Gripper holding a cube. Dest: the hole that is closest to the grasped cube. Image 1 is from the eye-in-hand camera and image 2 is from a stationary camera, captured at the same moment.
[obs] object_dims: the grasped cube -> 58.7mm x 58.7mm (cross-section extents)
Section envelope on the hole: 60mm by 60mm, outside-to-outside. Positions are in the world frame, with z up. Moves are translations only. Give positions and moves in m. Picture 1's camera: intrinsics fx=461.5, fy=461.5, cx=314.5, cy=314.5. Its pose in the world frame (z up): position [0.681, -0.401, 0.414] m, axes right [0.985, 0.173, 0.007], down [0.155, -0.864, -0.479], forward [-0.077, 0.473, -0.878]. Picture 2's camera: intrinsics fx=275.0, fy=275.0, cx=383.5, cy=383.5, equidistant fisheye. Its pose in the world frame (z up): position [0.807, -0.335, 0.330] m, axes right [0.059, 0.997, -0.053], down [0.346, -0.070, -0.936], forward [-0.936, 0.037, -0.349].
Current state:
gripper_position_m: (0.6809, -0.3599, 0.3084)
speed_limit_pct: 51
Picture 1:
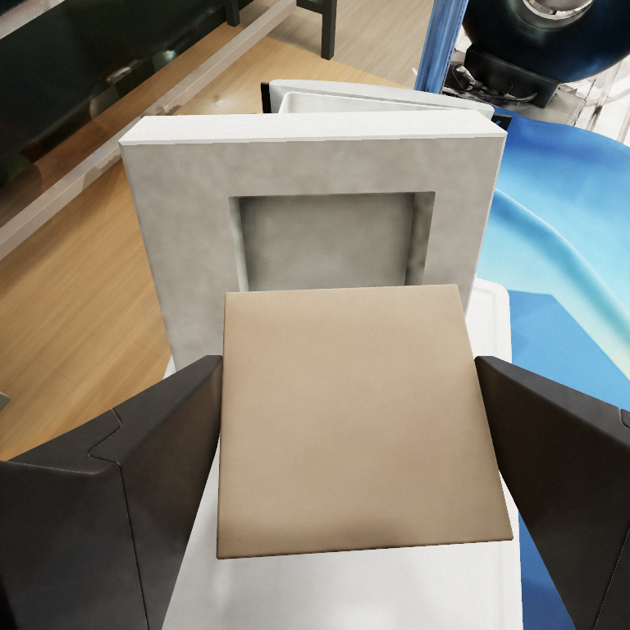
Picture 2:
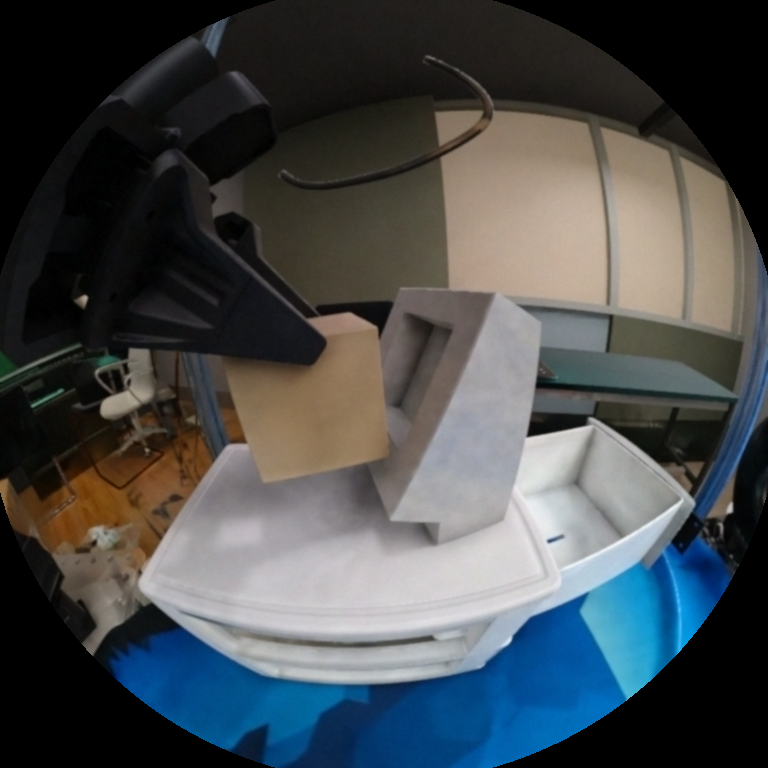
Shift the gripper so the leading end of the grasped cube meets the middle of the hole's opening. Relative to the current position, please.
(-0.0040, 0.0184, 0.0003)

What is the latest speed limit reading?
51%
